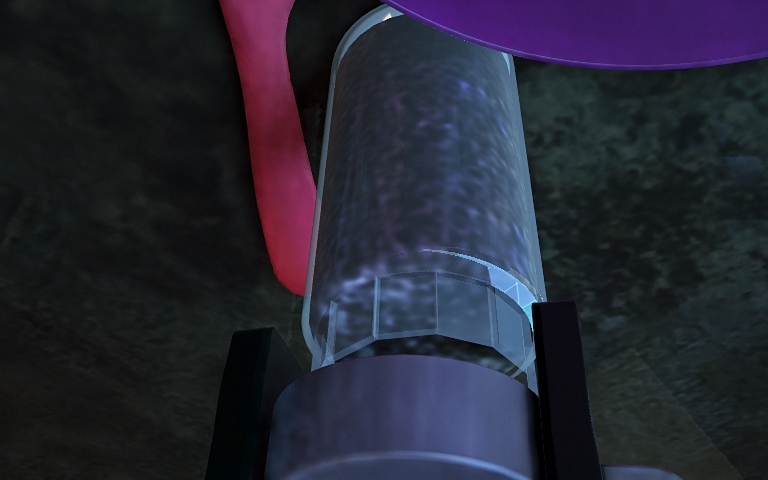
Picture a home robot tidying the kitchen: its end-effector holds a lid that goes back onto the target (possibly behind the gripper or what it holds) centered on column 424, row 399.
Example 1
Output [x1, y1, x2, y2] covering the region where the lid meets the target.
[200, 60, 620, 480]
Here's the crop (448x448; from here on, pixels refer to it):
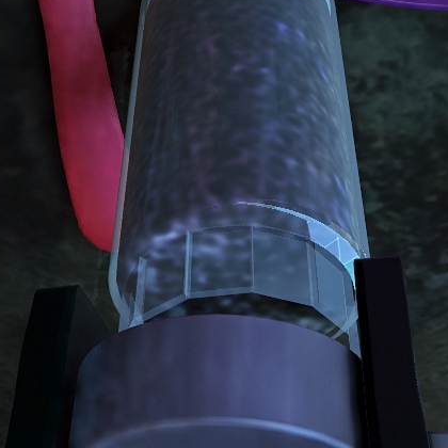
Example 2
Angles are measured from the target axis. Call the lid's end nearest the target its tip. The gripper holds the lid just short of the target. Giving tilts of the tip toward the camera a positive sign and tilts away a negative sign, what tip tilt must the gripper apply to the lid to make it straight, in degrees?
-5°
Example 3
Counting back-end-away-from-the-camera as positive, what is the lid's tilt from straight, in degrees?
5 degrees
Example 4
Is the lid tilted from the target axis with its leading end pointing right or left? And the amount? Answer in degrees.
Right, 1°
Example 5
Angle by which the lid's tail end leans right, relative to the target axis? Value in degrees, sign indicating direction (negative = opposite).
-1
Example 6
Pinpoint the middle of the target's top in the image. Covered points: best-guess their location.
(239, 361)
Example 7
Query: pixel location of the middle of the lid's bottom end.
(224, 388)
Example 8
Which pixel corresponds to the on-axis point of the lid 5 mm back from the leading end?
(223, 420)
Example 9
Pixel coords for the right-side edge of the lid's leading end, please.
(371, 391)
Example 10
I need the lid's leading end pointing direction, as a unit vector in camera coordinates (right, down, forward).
[0.04, -0.78, 0.62]
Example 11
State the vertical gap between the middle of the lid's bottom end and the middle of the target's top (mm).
5 mm
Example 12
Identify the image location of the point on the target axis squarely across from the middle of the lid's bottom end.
(239, 390)
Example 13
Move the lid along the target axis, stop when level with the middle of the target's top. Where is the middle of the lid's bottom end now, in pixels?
(224, 360)
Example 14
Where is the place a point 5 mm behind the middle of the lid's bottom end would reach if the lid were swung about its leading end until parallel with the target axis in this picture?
(224, 419)
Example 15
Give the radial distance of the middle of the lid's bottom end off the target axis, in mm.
2 mm
